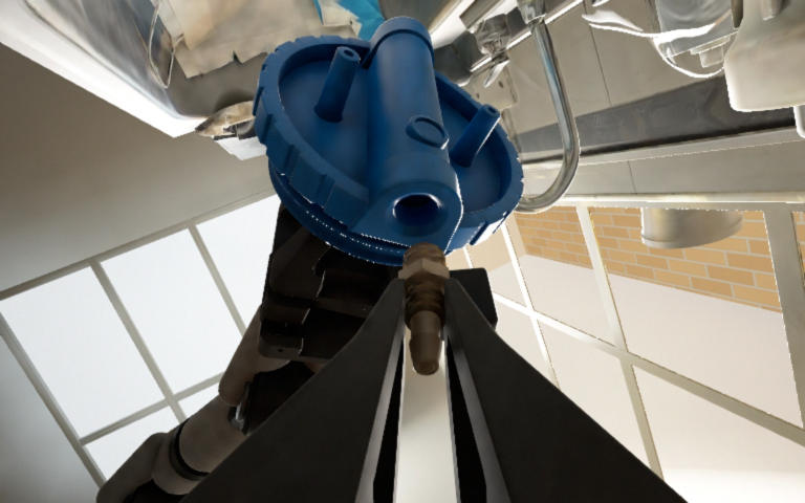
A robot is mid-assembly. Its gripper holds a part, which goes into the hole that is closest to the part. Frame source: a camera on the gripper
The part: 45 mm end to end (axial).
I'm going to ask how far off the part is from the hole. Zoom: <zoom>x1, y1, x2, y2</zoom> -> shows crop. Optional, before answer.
<zoom>270, 90, 580, 400</zoom>
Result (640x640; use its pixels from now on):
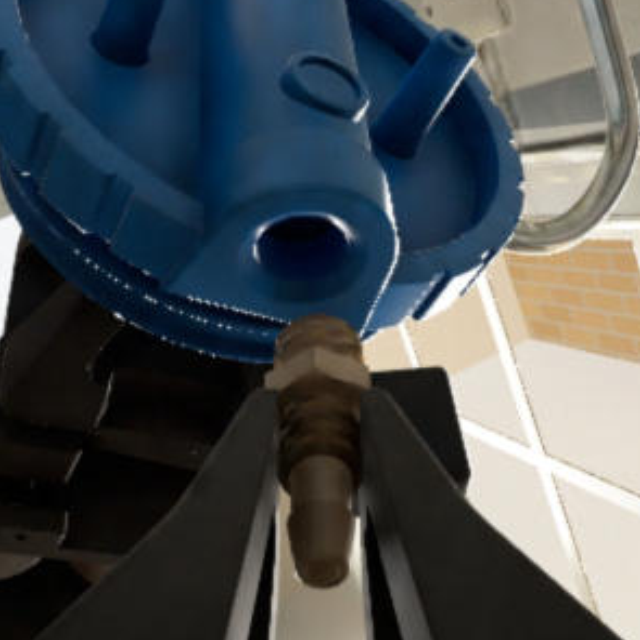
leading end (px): (318, 349)
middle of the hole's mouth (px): (302, 259)
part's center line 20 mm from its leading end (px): (319, 431)
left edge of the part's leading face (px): (274, 352)
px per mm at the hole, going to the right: 6.9
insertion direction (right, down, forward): [-0.04, -0.77, 0.64]
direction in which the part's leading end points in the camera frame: [0.03, -0.54, 0.84]
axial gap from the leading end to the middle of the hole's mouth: 6.3 mm
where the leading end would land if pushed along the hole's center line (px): (315, 317)
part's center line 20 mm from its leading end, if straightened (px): (329, 462)

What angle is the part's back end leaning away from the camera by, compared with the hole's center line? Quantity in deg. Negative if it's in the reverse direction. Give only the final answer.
-18.2

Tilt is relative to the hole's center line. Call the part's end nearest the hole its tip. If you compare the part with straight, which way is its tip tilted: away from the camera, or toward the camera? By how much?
Away from the camera, 18.2 degrees

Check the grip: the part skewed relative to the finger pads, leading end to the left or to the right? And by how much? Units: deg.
0.1° right

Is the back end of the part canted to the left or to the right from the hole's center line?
left

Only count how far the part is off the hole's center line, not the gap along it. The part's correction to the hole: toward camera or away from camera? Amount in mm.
Toward camera, 13.3 mm.

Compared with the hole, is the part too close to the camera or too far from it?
Too far

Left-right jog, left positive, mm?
1.2 mm
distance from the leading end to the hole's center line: 13.4 mm
